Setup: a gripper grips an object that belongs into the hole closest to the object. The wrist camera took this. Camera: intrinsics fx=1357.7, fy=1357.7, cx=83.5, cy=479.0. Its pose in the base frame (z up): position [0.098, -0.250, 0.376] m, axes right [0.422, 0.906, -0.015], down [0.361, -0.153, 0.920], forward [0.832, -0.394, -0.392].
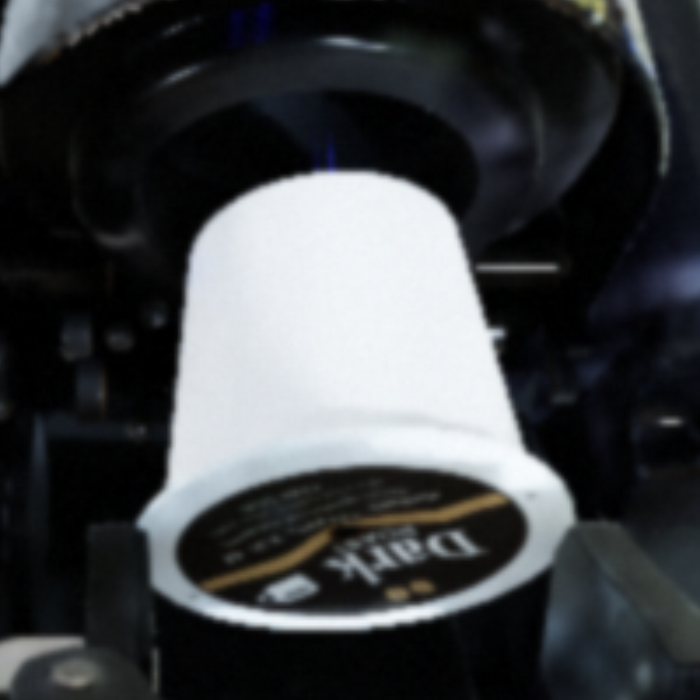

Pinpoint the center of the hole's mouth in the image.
(302, 201)
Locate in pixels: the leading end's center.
(322, 261)
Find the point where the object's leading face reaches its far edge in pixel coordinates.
(326, 336)
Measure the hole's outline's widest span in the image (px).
344 px
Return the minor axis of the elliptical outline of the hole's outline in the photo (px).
196 px
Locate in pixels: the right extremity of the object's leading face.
(459, 246)
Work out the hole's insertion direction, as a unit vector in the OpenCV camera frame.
[0.02, -0.92, 0.39]
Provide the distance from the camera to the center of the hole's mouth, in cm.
19.4 cm
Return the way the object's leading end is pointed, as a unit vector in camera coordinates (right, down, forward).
[0.00, -0.88, 0.47]
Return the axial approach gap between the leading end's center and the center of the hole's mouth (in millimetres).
9.8 mm
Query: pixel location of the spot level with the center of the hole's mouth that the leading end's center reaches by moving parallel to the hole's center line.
(318, 200)
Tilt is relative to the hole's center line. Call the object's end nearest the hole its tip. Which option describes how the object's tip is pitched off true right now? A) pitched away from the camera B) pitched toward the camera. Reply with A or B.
A
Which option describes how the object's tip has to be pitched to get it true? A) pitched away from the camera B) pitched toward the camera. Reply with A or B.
B
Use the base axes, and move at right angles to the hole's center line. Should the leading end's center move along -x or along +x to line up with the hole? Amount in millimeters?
-x, 0.7 mm
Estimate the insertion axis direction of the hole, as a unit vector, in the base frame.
[0.00, 0.00, -1.00]
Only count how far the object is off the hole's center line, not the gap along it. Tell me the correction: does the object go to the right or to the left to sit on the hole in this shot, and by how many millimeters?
To the left, 2.2 millimeters
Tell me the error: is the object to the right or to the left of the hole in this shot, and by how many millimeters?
To the right, 2.2 millimeters
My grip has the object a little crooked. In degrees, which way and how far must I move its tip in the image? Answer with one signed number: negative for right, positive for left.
-2°
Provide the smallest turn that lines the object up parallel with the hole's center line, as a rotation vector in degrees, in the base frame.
[3, 4, 0]
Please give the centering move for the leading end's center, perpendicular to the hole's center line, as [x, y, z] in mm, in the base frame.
[-0.7, -2.1, 0.0]
